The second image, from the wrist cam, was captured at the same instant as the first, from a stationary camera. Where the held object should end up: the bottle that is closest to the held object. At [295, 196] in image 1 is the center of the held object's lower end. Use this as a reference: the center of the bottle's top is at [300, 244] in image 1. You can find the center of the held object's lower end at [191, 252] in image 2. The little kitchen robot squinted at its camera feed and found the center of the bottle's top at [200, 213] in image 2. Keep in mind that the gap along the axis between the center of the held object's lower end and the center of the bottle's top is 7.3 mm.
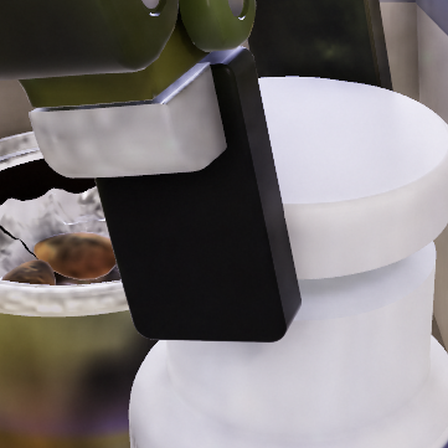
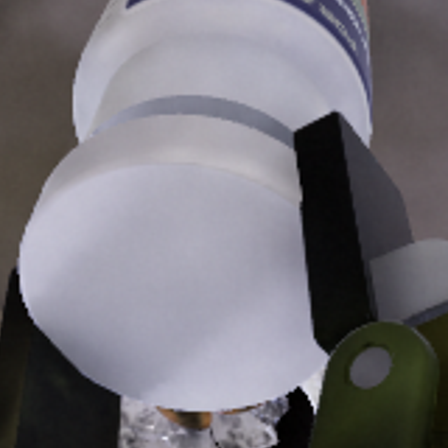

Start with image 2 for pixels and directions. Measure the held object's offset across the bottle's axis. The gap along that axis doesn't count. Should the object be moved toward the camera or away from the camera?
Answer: toward the camera
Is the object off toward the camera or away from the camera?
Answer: away from the camera
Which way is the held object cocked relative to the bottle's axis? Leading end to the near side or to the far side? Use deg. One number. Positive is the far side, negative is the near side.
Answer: 1
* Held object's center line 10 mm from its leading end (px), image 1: [296, 135]
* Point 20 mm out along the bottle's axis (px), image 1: [302, 121]
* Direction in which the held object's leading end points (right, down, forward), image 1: [-0.04, 0.93, 0.37]
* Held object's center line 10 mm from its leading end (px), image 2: [182, 297]
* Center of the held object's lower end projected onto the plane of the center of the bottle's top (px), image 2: [198, 221]
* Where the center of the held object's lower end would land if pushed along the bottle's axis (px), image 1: [295, 239]
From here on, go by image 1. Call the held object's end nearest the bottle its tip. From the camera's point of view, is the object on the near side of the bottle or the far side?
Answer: The far side.
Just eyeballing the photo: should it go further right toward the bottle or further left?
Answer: It should go further right.
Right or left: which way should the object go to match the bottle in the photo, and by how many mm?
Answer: Right, 0.8 mm
